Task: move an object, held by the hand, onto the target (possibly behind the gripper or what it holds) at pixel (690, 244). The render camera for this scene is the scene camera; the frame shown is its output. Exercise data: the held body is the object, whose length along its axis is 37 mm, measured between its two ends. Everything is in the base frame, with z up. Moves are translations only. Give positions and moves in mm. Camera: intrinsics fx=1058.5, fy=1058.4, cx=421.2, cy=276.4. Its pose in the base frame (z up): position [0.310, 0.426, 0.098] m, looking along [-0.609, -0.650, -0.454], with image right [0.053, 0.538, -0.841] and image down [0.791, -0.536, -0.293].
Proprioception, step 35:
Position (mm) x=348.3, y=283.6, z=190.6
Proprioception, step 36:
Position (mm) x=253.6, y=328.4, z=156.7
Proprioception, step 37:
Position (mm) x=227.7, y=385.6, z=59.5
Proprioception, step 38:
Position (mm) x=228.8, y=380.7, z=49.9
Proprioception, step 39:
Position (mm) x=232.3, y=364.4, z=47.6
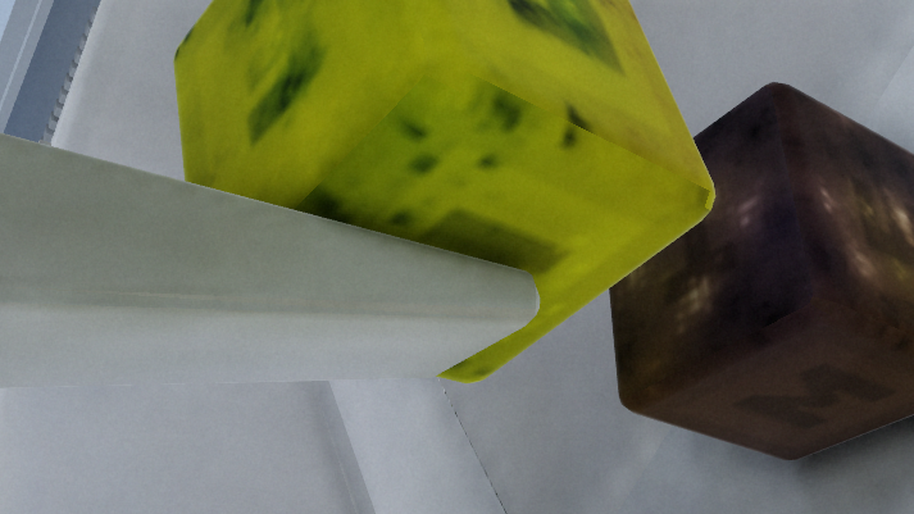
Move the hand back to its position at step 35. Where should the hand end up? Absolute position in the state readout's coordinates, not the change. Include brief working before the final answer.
Now at x=232.3, y=364.4, z=47.6
Move by x=116.0, y=-80.8, z=143.0
x: 232.3 + 116.0 = 348.3
y: 364.4 - 80.8 = 283.6
z: 47.6 + 143.0 = 190.6
So: x=348.3, y=283.6, z=190.6
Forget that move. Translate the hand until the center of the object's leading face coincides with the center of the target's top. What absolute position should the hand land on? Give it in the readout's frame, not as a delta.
x=223.4, y=356.3, z=15.3
